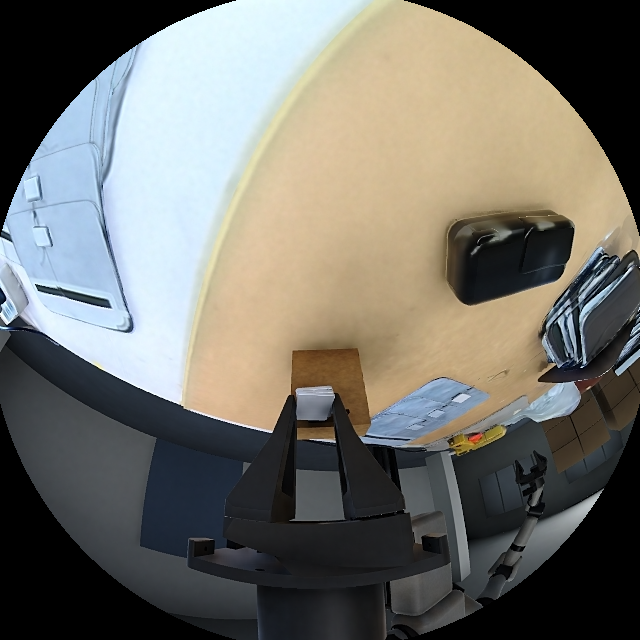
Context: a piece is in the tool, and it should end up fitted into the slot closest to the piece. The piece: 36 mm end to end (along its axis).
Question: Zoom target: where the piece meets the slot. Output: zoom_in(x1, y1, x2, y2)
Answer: zoom_in(250, 340, 380, 470)
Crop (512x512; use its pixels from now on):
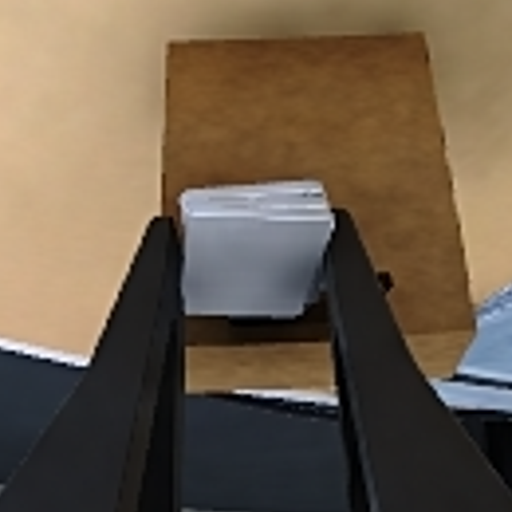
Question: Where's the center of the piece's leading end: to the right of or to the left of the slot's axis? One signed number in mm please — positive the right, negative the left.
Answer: -9.5
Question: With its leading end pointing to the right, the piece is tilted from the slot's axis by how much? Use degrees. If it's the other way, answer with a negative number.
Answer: 0
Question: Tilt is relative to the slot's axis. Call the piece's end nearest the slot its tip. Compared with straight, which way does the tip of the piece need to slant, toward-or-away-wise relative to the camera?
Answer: Away from the camera
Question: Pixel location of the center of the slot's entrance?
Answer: (312, 300)
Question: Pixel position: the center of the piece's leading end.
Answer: (256, 303)
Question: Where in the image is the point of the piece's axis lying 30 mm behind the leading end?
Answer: (255, 216)
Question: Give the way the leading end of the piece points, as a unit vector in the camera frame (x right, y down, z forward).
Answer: [-0.01, 0.76, 0.65]
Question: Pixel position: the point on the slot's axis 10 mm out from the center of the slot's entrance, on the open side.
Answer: (314, 277)
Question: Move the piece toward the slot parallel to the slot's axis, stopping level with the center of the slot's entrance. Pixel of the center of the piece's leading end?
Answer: (256, 303)
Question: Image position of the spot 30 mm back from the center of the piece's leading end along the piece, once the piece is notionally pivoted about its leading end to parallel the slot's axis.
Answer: (253, 225)
